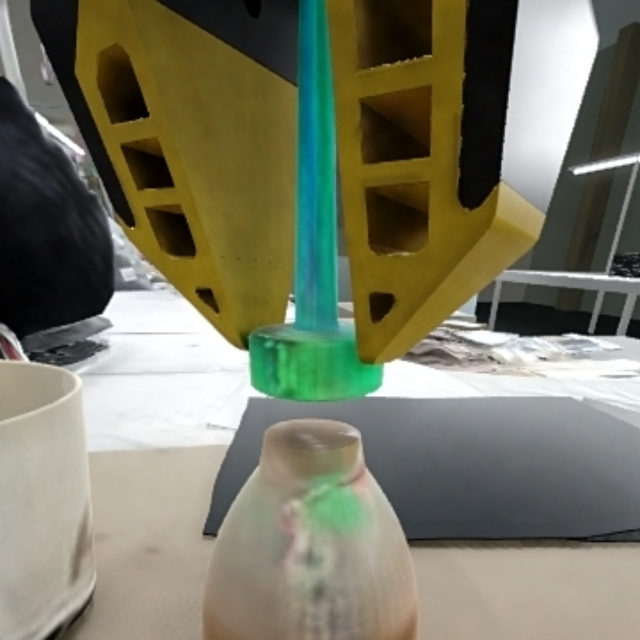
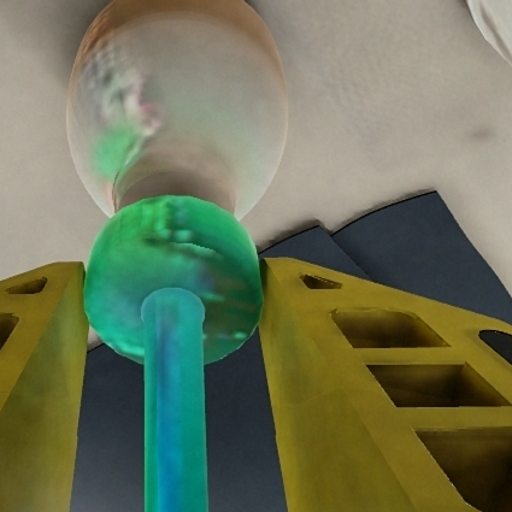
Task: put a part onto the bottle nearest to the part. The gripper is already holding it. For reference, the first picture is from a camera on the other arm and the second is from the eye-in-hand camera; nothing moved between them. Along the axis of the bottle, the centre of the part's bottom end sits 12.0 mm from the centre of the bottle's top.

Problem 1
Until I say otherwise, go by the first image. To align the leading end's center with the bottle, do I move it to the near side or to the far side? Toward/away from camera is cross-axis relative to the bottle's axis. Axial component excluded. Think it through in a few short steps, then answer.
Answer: The first image: leading end at (316, 384), bottle at (312, 433)
The second image: leading end at (173, 264), bottle at (173, 221)
Let g be the gap along the axis, d the offset away from the first image's camera, and s the offset to the right in the first image
s ≈ 0.9 mm
In the first image it looks 11.7 mm out along the axis: 0.94 g + 0.33 d = 11.7
In the second image it looks 0.0 mm across the axis (right is positive): 0.58 d - 0.82 s = 0.0
Solving: g = 12.0 mm, d = 1.3 mm
Answer: Near side

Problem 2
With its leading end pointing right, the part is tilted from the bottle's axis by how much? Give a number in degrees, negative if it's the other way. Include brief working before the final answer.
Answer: Leading end at (316, 384)
50 mm back along its center line: (314, 122)
If it were straight, that would be at (320, 123)
The difference has a component of 6.0 px left
At about 5.21 px/mm, that's 6.0 / 5.21 = 1.2 mm
Its back end leans asin(1.2 / 50) = 1° that way, so its leading end points right
Answer: 1

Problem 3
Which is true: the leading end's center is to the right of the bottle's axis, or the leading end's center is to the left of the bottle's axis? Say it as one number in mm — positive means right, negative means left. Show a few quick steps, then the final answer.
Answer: Leading end at (316, 384), bottle at (312, 433)
Gap along the axis ≈ 12.0 mm
Pushed straight on, it lands at (316, 431)
Its miss has a component of 3.6 px right
Scale that way ≈ 3.95 px/mm
Offset = 3.6 / 3.95 = 0.9 mm
Answer: 0.9
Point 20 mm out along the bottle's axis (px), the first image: (313, 350)
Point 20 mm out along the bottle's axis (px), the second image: (172, 286)
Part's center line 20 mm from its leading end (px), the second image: (172, 343)
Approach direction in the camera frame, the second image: [0.05, -0.49, 0.87]
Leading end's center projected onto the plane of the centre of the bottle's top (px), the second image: (173, 227)

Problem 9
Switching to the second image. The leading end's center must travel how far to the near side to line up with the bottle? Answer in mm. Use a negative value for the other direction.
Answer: 1.6

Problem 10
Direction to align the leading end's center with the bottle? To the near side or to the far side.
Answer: Near side

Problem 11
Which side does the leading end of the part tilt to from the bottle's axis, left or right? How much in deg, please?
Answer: 1° left
